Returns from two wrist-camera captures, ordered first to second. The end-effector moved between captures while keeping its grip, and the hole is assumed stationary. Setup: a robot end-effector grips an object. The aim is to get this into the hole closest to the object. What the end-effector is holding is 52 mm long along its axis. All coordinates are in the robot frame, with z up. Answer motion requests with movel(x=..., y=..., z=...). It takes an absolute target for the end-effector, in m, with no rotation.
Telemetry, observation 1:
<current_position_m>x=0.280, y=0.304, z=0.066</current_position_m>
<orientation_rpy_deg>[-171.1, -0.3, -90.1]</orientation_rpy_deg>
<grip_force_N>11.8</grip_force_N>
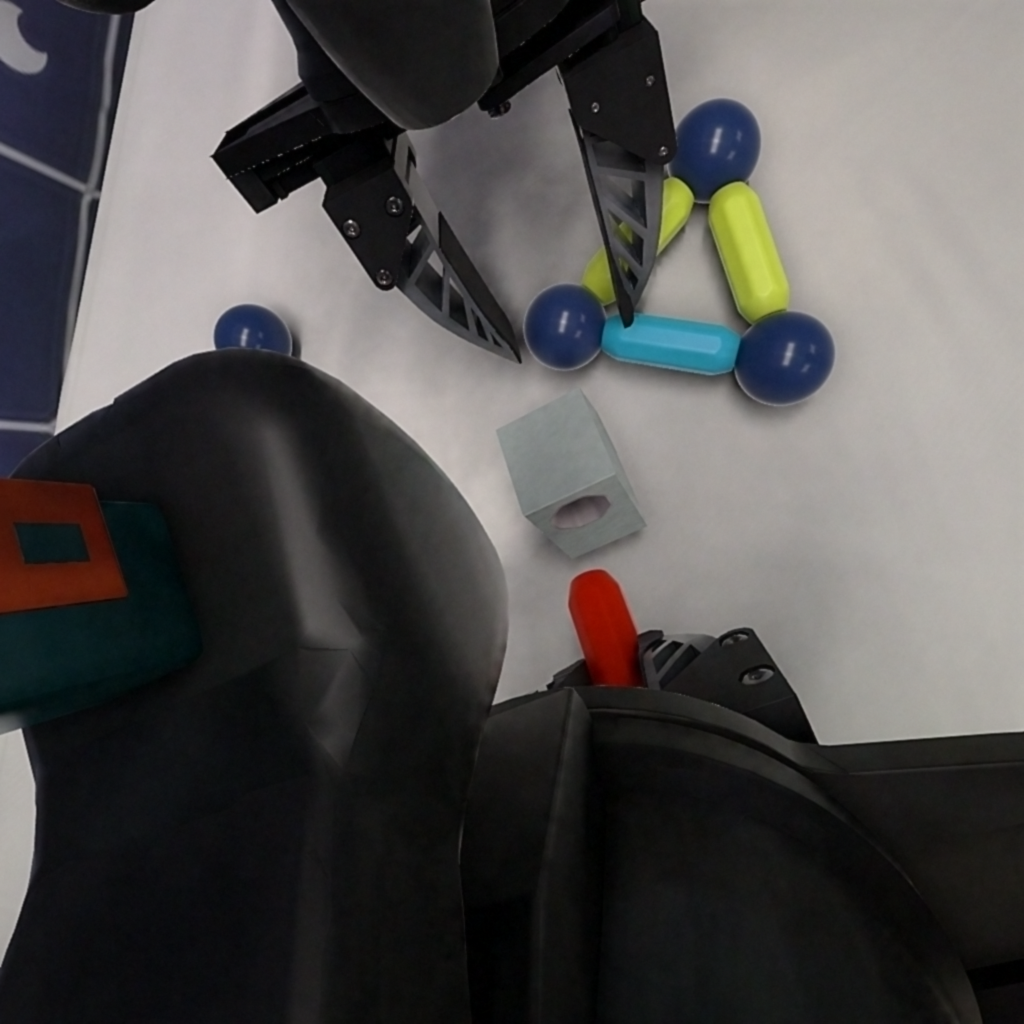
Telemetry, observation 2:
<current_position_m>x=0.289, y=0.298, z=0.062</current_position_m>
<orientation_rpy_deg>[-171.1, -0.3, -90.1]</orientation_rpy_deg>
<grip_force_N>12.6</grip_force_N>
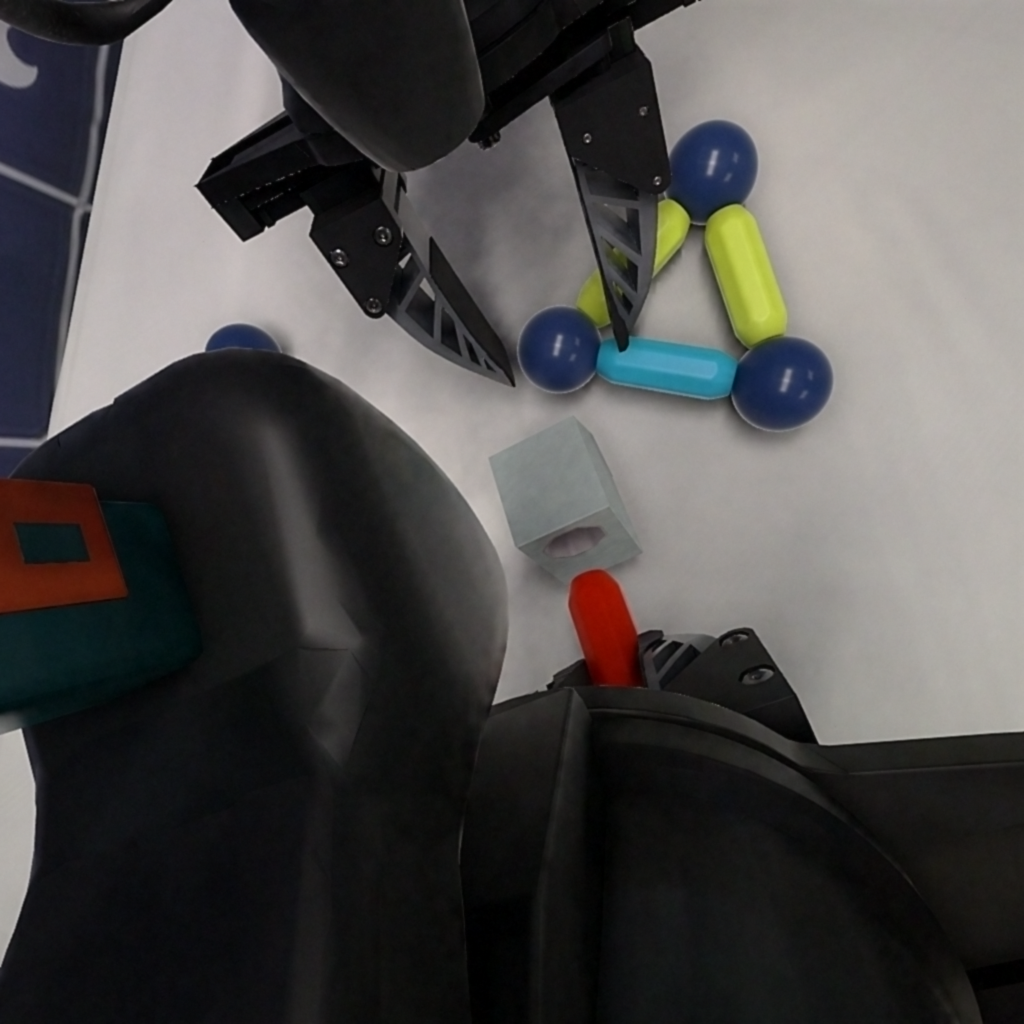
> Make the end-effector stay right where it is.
movel(x=0.289, y=0.298, z=0.062)
